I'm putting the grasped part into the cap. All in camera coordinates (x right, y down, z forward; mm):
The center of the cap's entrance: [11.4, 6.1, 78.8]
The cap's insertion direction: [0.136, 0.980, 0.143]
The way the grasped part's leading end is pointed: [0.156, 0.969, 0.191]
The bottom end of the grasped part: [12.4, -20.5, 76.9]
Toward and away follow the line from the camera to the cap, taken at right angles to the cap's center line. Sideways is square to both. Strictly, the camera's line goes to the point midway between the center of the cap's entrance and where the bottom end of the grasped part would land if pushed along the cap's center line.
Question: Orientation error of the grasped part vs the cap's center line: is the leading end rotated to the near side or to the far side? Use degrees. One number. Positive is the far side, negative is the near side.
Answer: 3.0
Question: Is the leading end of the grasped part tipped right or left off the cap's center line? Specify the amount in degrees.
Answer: 0.8° right
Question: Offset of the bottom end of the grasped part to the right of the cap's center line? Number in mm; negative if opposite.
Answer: 4
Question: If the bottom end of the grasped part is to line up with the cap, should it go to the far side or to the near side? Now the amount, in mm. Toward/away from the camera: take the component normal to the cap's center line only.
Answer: 3 mm to the near side
